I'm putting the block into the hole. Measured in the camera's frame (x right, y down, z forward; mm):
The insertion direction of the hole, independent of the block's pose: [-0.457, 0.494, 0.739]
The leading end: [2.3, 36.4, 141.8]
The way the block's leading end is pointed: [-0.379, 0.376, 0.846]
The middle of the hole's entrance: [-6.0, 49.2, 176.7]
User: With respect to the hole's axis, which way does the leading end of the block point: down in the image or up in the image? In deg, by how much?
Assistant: up, 9°
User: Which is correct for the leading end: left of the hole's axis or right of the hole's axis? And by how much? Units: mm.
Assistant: left, 9.1 mm
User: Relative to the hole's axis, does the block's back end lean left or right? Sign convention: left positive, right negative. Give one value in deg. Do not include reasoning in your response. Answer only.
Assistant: +5
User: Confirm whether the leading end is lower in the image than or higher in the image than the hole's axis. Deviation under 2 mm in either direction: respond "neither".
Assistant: lower
